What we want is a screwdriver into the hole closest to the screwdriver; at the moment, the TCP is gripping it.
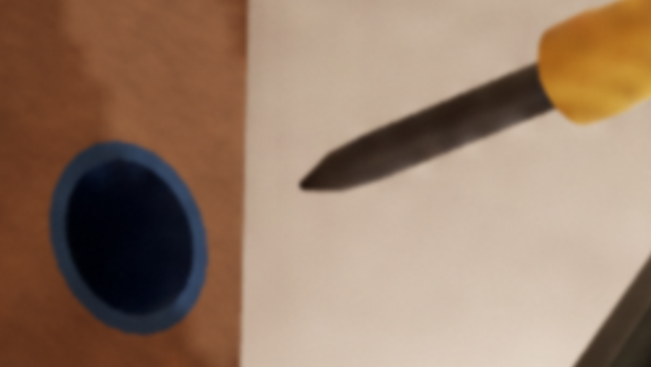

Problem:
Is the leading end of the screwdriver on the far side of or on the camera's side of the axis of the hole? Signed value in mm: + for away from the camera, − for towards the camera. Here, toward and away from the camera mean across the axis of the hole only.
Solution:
+12.2
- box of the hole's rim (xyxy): [65, 158, 193, 316]
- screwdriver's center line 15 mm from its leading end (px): [492, 107]
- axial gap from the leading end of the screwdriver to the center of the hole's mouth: 2.0 mm
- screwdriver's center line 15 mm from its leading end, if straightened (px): [491, 107]
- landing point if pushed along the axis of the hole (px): [279, 195]
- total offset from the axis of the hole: 12.2 mm
